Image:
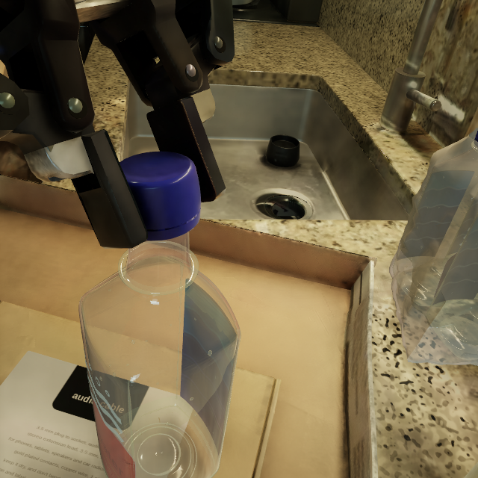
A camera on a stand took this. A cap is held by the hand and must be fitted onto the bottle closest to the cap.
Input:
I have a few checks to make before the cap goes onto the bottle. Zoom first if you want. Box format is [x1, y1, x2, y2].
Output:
[90, 140, 210, 260]
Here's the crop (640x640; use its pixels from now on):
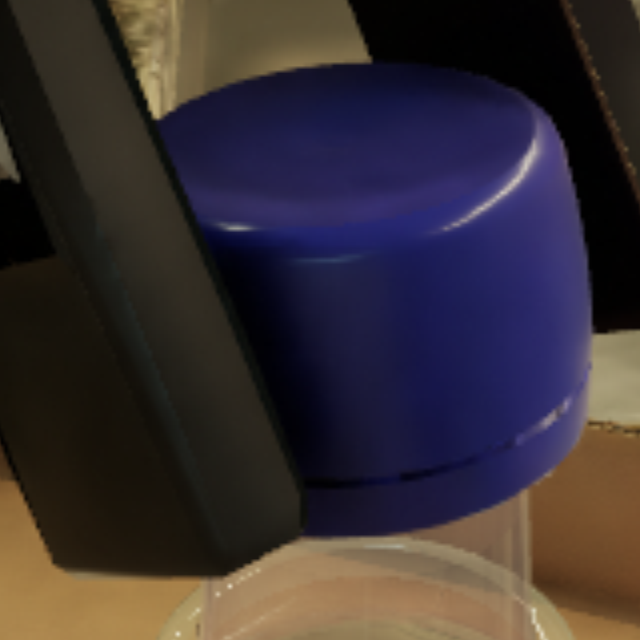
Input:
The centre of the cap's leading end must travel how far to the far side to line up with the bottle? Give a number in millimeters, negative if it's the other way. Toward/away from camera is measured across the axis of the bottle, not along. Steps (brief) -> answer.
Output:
Lower end at [375, 426], bottle at [367, 475]
Gap along the axis ≈ 4.7 mm
Pushed straight on, it lands at [375, 479]
Its miss has a component of 4.0 px to the near side
Scale that way ≈ 8.54 px/mm
Offset = 4.0 / 8.54 = 0.5 mm
So: 0.5
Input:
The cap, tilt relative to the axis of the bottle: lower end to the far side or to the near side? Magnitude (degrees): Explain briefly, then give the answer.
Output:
Lower end at [375, 426]
20 mm back along its center line: [340, 163]
If it were straight, that would be at [375, 176]
The difference has a component of 15.3 px to the far side
At about 7.85 px/mm, that's 15.3 / 7.85 = 1.9 mm
Its rear end leans asin(1.9 / 20) = 5° that way, so its lower end points to the near side
So: Near side, 5°
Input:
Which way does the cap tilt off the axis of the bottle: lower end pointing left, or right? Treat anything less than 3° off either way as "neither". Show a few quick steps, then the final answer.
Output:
Lower end at [375, 426]
20 mm back along its center line: [340, 163]
If it were straight, that would be at [375, 176]
The difference has a component of 35.2 px left
At about 15.72 px/mm, that's 35.2 / 15.72 = 2.2 mm
Its rear end leans asin(2.2 / 20) = 6° that way, so its lower end points right
So: Right
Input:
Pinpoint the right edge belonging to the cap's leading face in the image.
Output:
[590, 407]
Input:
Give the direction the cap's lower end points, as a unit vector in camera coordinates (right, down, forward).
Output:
[0.02, 0.84, 0.55]
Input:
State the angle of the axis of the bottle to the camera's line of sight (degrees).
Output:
53°
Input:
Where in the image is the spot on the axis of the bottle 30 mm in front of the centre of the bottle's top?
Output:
[367, 99]
